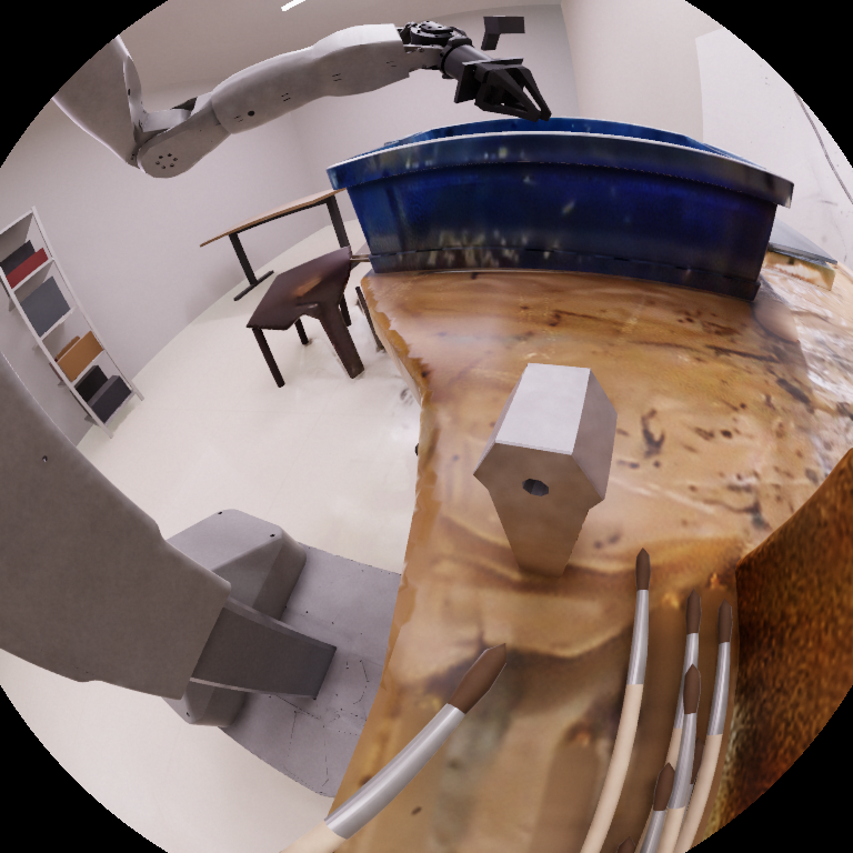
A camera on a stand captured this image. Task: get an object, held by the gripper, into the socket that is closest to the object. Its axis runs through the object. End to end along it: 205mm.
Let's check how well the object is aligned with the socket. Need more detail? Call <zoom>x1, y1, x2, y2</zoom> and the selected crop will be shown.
<zoom>370, 430, 760, 820</zoom>
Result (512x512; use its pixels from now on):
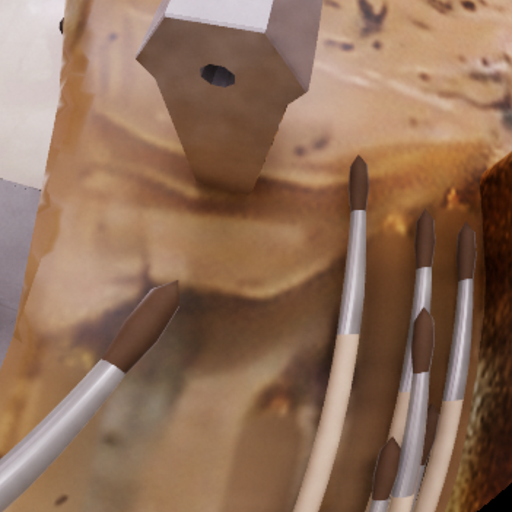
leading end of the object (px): [178, 279]
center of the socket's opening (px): [217, 76]
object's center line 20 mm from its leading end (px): [105, 376]
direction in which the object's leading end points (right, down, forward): [0.61, -0.47, 0.63]
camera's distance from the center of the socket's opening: 8.3 cm
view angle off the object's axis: 69.2 deg
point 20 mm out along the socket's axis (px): [180, 175]
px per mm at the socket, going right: 5.5
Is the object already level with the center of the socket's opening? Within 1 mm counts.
no
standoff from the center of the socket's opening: 34.6 mm
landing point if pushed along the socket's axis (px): [241, 108]
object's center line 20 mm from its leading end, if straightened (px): [126, 386]
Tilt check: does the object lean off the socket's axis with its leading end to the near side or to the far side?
far side
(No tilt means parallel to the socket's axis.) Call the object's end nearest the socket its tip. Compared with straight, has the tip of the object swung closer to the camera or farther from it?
farther
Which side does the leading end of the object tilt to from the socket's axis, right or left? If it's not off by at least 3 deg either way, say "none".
right
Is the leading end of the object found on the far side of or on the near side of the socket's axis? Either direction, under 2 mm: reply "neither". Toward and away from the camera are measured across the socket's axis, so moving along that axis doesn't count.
far side
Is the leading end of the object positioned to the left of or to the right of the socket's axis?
right
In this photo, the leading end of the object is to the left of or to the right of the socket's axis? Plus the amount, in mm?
right, 6.3 mm
